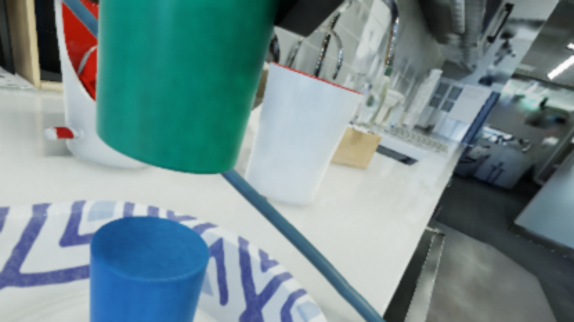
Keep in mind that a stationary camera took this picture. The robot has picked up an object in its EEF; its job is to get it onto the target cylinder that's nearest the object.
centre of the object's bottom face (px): x=170, y=147
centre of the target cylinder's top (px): x=154, y=242
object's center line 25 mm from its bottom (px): x=193, y=3
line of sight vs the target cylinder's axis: 56°
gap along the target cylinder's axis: 0.0260 m
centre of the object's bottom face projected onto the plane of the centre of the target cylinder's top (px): x=156, y=248

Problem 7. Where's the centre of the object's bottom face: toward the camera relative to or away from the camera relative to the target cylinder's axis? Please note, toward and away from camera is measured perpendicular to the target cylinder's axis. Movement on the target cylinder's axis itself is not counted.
toward
